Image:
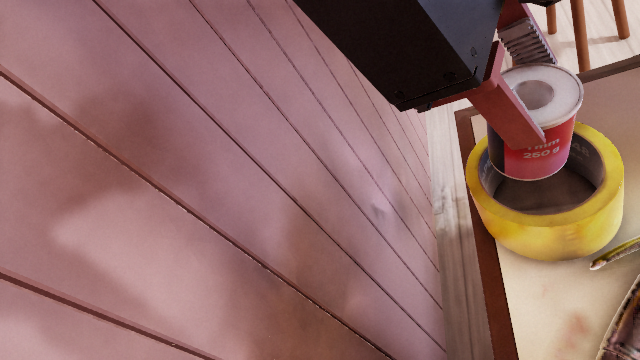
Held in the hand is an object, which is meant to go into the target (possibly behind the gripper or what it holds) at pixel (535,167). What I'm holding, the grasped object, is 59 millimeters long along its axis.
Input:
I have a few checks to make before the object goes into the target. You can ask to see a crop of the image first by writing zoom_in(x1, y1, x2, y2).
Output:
zoom_in(360, 10, 640, 290)
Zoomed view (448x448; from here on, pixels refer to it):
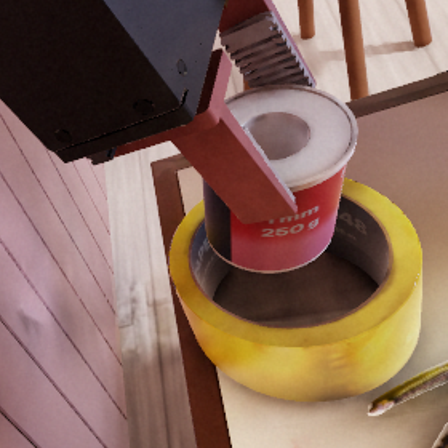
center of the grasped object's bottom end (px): (267, 226)
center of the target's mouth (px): (281, 251)
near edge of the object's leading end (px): (276, 272)
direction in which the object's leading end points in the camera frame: [0.36, 0.55, 0.75]
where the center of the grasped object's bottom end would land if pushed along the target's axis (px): (269, 236)
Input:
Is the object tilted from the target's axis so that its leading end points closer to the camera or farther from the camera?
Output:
farther
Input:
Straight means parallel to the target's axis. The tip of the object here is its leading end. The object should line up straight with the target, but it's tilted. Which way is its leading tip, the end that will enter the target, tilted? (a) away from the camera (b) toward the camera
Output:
a
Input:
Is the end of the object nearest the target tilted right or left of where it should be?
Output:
left
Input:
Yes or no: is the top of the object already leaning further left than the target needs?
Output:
no
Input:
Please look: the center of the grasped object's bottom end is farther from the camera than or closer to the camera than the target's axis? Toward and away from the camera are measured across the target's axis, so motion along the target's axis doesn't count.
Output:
farther
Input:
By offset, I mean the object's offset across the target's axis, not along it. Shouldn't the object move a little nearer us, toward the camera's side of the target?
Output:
Yes
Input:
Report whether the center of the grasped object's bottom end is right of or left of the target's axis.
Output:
left
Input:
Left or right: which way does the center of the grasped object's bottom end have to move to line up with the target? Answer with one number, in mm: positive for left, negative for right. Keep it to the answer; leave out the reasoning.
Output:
-3.2
